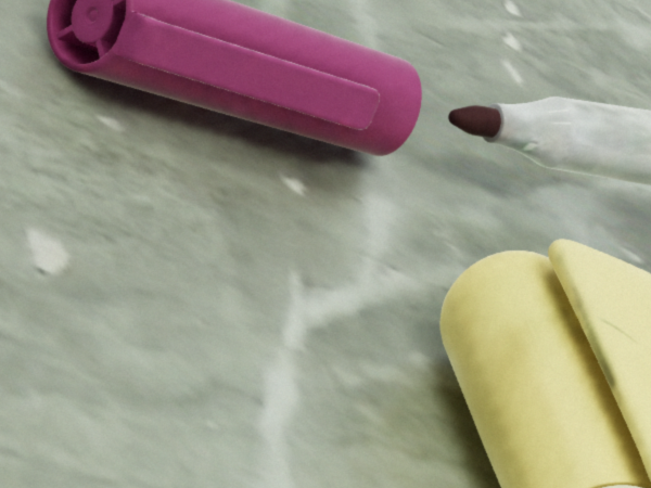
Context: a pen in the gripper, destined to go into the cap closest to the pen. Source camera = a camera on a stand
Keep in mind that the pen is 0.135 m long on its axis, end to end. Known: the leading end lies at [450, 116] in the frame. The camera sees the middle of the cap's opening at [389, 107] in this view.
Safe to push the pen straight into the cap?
No. Tilt the pen's back end 7° toward the bottom of the picture and 2° further from the camera, pivoting on its leading end. Move the pen 0.003 m further from the camera. Then slide it straight in.
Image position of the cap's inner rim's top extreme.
[402, 65]
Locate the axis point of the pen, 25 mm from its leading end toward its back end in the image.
[628, 144]
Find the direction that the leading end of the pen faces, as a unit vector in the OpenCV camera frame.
[-0.83, -0.13, -0.55]
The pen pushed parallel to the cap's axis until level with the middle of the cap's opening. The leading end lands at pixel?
[406, 102]
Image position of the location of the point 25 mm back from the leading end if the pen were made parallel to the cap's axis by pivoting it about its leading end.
[617, 168]
